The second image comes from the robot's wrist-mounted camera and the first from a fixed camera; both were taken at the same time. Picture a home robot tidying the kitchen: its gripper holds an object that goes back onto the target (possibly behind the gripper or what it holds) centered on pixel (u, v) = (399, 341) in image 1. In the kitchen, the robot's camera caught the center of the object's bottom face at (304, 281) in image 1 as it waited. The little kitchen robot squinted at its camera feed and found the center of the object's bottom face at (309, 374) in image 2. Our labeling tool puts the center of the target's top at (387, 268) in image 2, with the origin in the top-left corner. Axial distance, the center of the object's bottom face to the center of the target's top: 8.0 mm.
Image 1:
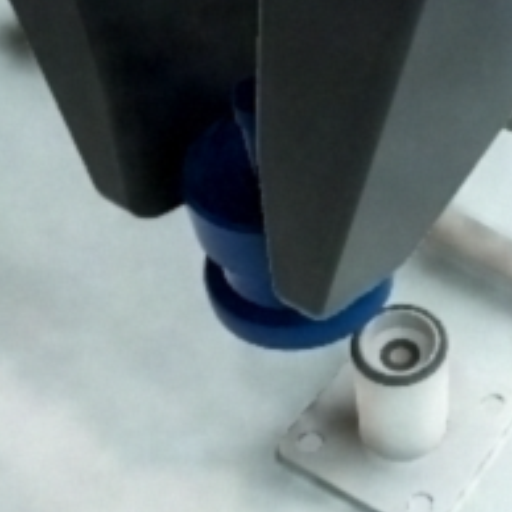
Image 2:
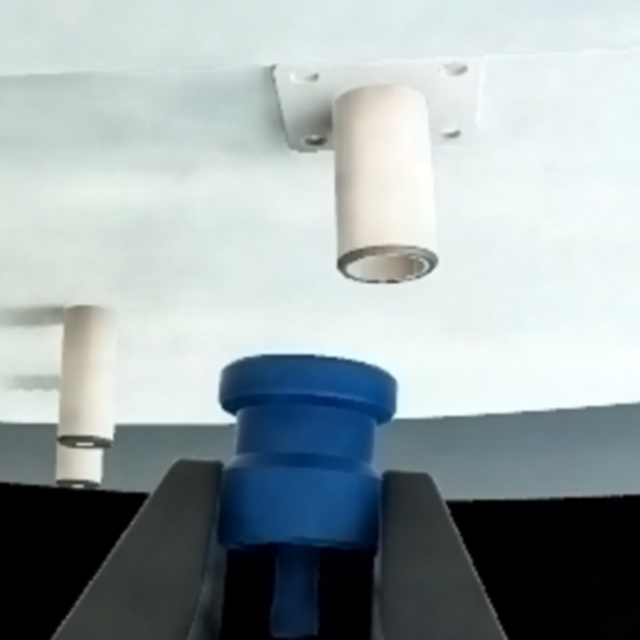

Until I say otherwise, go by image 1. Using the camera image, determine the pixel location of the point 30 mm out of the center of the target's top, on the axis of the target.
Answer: (388, 115)
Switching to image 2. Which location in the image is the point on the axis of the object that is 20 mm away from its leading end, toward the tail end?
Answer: (294, 614)
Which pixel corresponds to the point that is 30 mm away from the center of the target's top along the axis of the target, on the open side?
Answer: (403, 635)
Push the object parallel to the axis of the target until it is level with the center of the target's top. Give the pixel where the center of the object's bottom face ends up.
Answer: (307, 284)
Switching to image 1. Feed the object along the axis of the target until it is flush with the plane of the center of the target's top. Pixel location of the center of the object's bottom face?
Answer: (312, 332)
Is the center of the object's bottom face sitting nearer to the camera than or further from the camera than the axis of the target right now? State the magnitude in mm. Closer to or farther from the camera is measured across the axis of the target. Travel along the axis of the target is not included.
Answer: Further, 2.1 mm
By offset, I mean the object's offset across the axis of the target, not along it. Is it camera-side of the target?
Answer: No.
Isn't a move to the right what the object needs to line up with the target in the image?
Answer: Yes
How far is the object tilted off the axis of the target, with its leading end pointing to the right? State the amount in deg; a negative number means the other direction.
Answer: 3
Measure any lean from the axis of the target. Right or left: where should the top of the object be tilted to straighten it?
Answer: right
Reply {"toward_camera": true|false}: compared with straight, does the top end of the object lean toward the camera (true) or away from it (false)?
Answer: {"toward_camera": false}
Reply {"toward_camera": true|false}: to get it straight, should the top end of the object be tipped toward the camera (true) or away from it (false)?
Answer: {"toward_camera": true}
